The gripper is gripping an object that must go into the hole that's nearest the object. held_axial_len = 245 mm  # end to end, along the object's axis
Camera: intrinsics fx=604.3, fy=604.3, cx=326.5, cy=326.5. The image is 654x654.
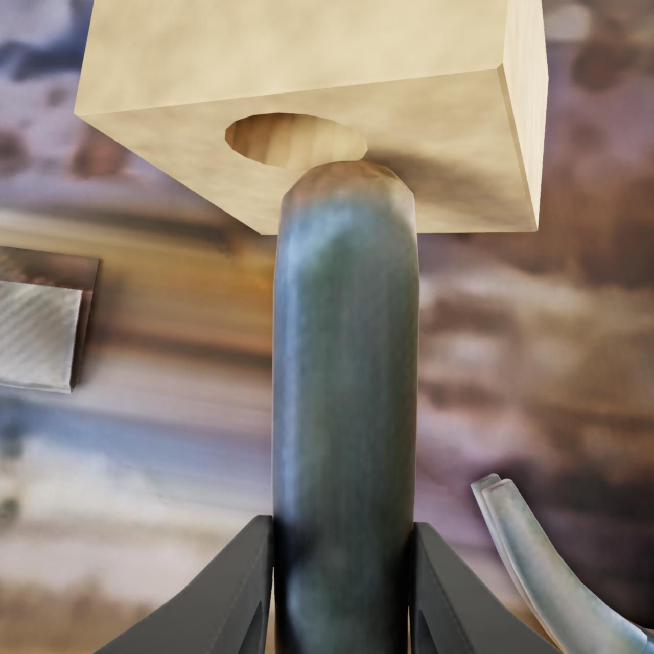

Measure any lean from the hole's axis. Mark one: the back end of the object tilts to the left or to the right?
right

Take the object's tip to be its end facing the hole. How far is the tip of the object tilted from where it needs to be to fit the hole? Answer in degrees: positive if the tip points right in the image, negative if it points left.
-5°

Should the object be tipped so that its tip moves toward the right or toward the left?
Its tip should move toward the right.

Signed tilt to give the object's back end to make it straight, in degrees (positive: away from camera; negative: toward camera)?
+2°

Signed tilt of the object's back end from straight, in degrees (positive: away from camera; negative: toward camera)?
-2°

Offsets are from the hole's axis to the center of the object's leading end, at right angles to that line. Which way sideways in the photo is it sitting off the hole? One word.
right
